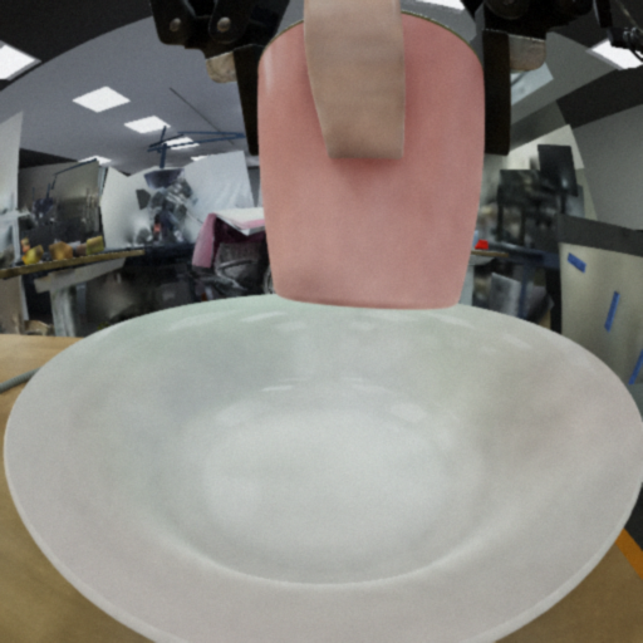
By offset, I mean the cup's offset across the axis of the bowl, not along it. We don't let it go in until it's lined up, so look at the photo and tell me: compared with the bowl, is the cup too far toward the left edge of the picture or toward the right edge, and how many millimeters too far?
Toward the right edge, 11 mm
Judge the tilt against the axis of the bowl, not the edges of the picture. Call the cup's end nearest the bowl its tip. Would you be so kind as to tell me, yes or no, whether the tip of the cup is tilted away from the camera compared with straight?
No
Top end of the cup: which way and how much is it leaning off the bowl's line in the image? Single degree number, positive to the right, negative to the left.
2.0°
